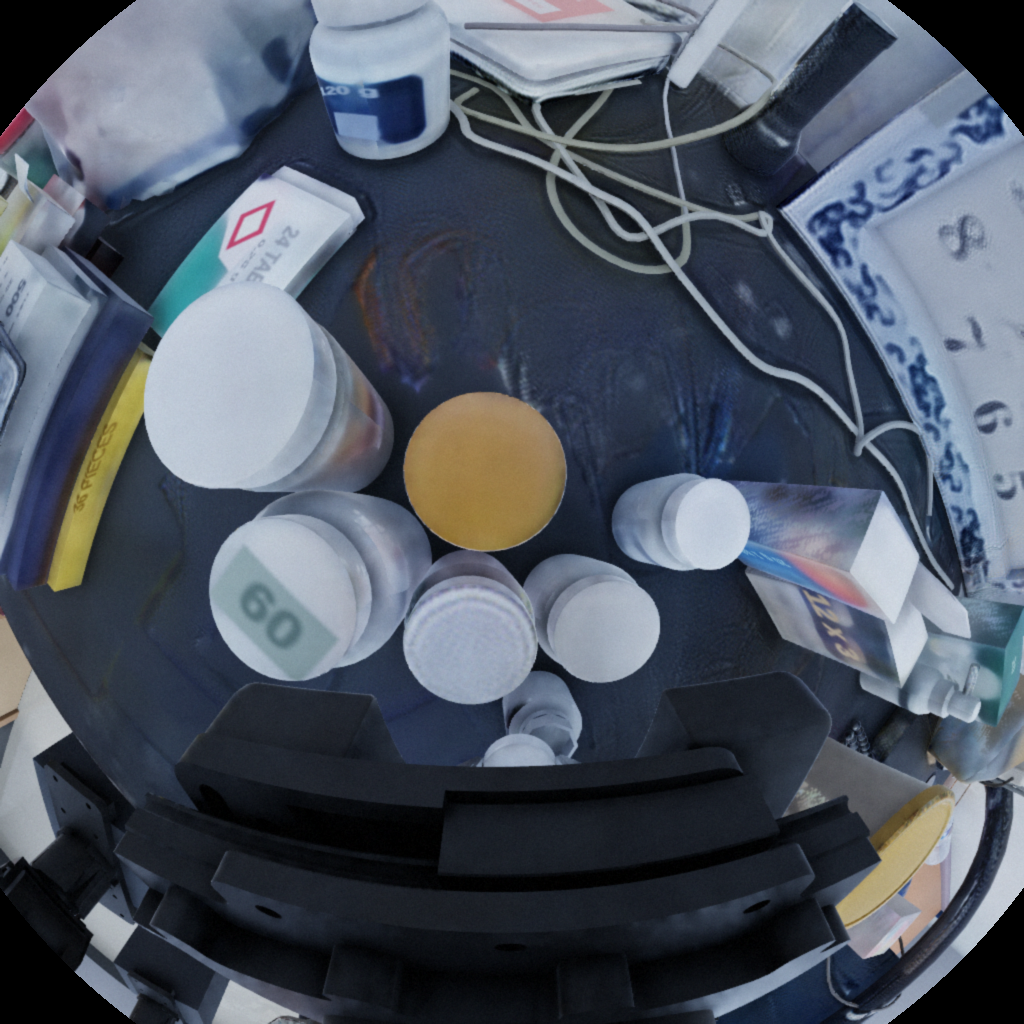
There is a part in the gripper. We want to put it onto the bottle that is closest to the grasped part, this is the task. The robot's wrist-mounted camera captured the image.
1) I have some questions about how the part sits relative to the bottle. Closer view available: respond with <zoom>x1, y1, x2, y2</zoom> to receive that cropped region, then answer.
<zoom>420, 660, 610, 850</zoom>
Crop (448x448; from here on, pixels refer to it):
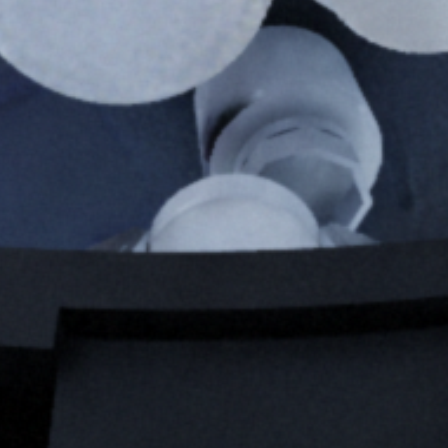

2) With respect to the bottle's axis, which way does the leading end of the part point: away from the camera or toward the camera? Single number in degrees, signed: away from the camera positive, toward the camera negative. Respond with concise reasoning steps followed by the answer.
If it were straight, the part would be seen about 36° from end-on
It's seen about 24° from end-on
Its tail end leans 36 - 24 = 12° toward the camera, so its leading end points away from the camera
Answer: 12

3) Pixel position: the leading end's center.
(234, 248)

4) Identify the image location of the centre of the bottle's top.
(307, 203)

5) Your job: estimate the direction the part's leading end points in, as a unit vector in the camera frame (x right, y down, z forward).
[0.01, 0.17, 0.99]

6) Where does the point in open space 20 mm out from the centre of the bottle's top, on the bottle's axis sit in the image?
(330, 273)

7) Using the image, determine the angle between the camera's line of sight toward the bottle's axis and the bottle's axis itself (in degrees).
35

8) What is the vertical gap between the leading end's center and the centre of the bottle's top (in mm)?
8.2

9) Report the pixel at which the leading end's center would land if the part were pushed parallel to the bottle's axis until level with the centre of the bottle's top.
(229, 221)

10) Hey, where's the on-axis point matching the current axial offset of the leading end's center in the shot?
(316, 230)
